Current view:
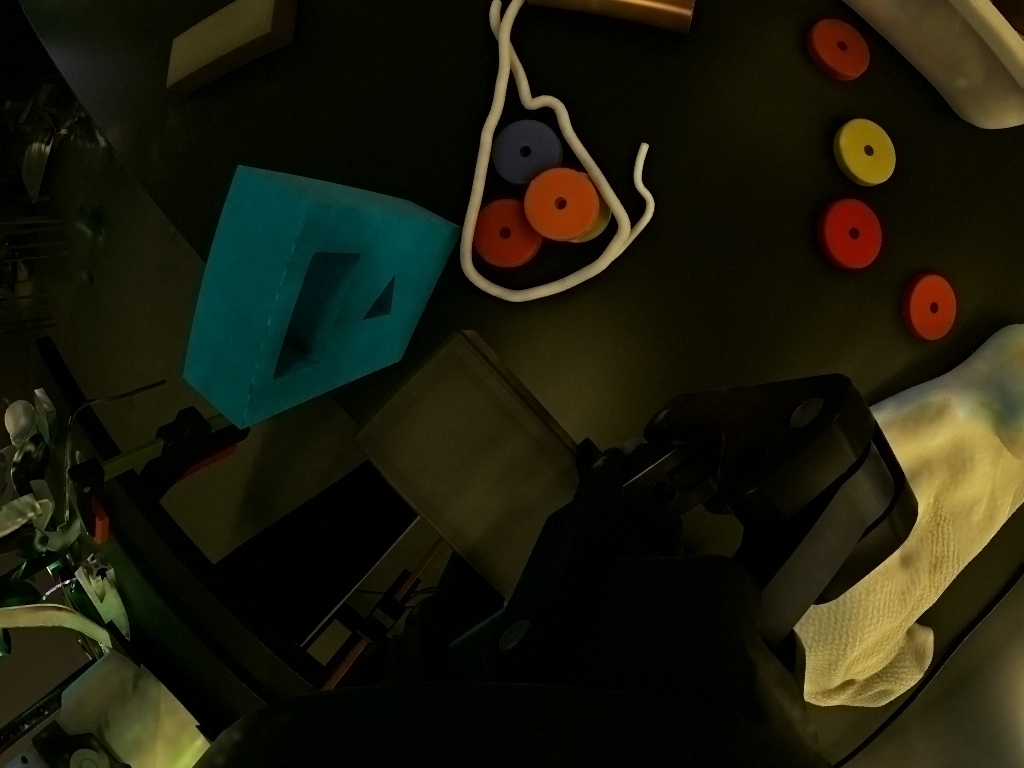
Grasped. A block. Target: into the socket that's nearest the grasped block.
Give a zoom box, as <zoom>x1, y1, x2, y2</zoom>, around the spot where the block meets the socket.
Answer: <zoom>130, 120, 730, 720</zoom>
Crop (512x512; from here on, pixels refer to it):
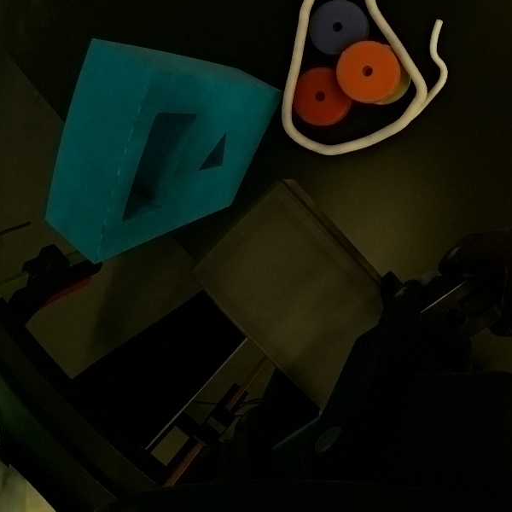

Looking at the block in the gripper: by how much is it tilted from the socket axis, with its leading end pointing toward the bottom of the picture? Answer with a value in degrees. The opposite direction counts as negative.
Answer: -16

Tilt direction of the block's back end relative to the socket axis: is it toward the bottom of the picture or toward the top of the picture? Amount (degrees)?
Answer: down, 16°

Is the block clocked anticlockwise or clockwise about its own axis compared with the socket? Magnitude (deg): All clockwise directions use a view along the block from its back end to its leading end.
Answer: clockwise, 13°

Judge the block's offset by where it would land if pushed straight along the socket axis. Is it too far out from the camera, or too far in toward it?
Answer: Too far in toward the camera, 7 mm.

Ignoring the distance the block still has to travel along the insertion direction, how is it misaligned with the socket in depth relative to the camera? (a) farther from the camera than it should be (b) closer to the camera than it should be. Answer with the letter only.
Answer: b

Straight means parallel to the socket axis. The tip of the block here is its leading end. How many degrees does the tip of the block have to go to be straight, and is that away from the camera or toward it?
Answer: 9°, away from the camera

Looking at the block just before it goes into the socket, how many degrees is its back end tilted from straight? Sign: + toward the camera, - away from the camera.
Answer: -9°
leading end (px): [240, 220]
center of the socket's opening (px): [158, 166]
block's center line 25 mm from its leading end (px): [283, 267]
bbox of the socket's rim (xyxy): [121, 112, 198, 222]
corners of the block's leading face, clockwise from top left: [184, 268], [278, 176], [292, 177], [211, 254]
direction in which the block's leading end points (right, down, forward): [-0.67, -0.74, -0.02]
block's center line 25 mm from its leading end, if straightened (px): [293, 254]
